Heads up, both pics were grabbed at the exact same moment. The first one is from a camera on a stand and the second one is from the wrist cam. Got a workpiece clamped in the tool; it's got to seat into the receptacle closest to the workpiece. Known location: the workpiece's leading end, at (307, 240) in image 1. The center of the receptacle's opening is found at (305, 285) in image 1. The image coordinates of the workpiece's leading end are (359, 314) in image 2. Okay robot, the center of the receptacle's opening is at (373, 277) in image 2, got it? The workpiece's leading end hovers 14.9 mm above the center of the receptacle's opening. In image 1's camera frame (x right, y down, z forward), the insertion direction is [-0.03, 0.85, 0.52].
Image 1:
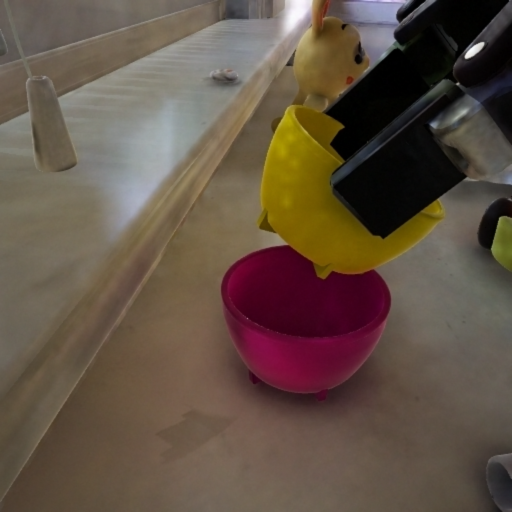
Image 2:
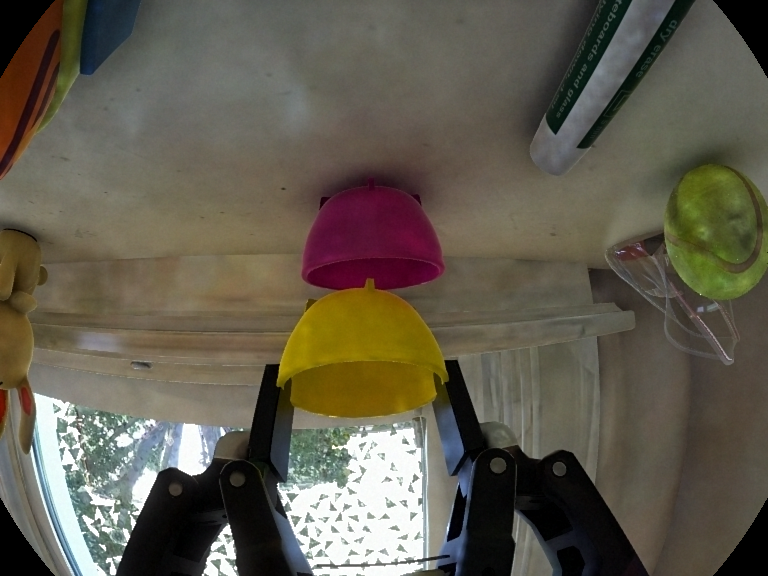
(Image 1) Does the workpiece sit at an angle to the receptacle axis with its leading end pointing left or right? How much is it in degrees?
28° left
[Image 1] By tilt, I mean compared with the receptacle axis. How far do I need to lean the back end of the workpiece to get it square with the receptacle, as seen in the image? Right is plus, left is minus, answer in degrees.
-28°
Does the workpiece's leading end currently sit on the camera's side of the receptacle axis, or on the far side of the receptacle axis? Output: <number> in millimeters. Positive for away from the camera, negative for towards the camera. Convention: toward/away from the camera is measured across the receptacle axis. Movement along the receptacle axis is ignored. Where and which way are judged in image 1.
+6.1
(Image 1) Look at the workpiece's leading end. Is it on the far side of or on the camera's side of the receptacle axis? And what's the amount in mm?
6.1 mm to the far side
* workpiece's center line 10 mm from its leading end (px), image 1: (324, 217)
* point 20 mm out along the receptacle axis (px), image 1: (310, 235)
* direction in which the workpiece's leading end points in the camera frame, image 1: [-0.50, 0.74, 0.45]
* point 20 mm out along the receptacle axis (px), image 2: (375, 326)
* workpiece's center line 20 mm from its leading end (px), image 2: (361, 358)
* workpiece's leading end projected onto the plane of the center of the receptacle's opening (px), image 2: (358, 278)
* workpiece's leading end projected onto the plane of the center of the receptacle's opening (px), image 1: (304, 276)
